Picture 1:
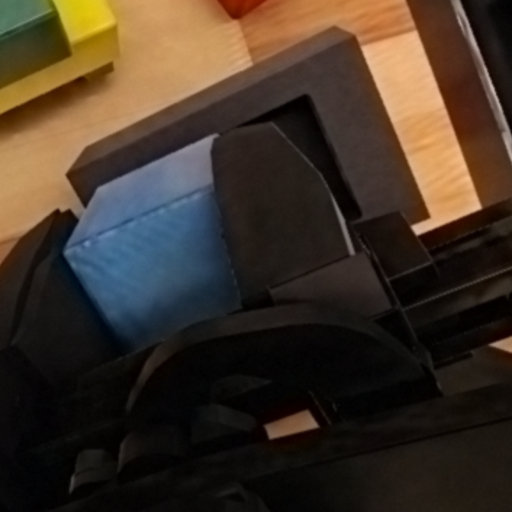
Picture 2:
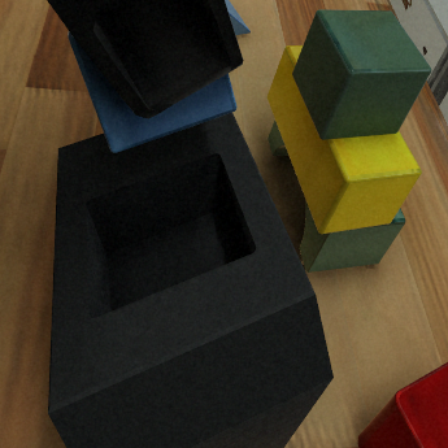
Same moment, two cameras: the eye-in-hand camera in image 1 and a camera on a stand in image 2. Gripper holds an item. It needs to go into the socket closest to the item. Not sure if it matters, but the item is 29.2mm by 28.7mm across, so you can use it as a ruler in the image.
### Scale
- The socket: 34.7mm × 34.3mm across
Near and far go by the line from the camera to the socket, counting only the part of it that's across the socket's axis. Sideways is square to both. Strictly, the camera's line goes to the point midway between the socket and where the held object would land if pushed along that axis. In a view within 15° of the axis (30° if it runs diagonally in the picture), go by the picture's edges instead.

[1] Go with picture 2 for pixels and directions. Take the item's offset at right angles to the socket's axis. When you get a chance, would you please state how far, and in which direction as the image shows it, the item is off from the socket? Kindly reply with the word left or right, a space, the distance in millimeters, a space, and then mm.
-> right 9.3 mm
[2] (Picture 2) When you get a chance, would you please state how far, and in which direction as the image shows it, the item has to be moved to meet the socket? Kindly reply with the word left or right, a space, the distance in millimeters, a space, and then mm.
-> left 9.3 mm
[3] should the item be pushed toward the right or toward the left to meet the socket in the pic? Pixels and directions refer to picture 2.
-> toward the left
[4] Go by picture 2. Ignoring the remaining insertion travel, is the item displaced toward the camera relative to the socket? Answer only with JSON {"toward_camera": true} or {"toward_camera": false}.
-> {"toward_camera": false}
